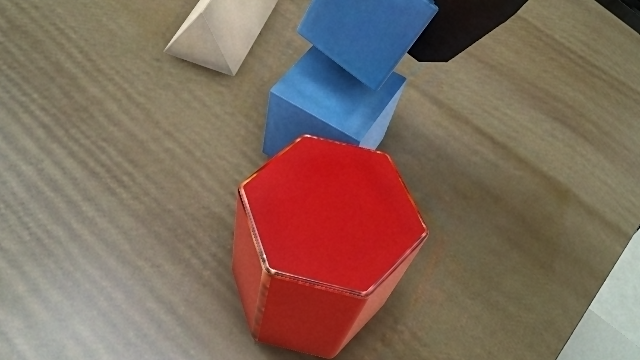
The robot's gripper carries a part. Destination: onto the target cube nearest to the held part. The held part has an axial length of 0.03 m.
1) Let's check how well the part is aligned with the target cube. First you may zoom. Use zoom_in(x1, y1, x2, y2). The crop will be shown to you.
zoom_in(270, 0, 500, 230)
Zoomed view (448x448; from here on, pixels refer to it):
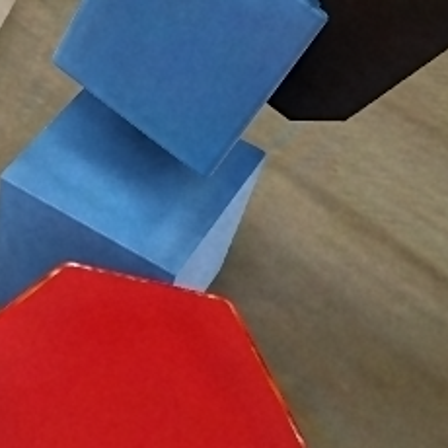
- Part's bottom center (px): (167, 78)
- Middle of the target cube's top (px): (138, 163)
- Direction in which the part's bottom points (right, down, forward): [-0.41, 0.53, 0.74]
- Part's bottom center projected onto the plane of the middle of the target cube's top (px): (157, 117)
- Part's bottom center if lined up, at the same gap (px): (148, 124)
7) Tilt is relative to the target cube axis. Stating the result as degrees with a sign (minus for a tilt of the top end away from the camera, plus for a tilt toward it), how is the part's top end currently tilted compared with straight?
-4.4°
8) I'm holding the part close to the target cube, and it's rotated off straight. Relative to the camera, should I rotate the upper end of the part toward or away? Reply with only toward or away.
toward
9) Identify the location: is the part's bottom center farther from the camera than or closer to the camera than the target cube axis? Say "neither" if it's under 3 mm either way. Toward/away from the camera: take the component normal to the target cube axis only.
Farther
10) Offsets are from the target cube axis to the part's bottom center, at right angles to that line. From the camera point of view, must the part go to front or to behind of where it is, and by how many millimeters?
To front, 10 mm
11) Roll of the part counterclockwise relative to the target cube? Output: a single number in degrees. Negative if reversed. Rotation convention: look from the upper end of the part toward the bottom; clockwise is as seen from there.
1.4
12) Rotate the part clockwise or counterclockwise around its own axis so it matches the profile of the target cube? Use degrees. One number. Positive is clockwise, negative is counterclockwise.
1.4
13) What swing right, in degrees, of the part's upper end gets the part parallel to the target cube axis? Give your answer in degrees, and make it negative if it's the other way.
-14.7
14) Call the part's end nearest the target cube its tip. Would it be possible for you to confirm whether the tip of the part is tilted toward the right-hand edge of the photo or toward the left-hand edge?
It is tilted toward the left-hand edge.
